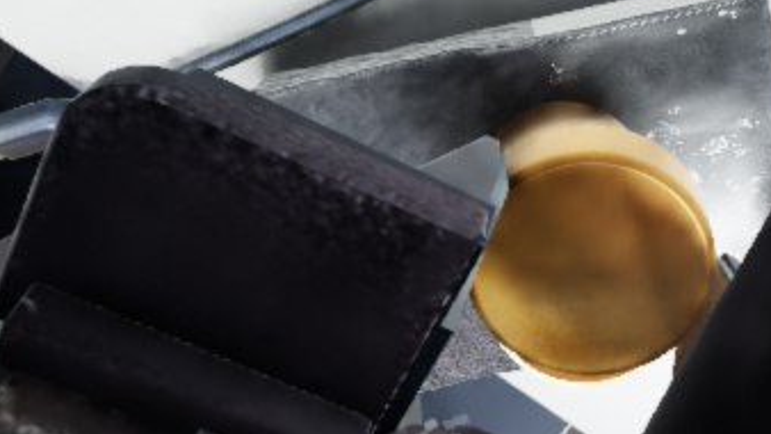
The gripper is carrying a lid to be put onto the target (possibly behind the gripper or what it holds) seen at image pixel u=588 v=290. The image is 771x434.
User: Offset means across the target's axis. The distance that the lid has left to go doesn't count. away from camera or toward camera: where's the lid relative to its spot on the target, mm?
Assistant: toward camera, 9.8 mm
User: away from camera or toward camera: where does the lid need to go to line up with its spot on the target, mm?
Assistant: away from camera, 9.8 mm
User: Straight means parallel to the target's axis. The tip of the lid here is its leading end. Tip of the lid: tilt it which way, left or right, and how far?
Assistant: 6° to the left
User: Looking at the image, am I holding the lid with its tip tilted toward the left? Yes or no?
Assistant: No
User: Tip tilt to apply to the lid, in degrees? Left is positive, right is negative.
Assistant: +6°
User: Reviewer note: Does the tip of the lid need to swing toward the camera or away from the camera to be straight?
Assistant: The tip needs to swing 8° away from the camera.
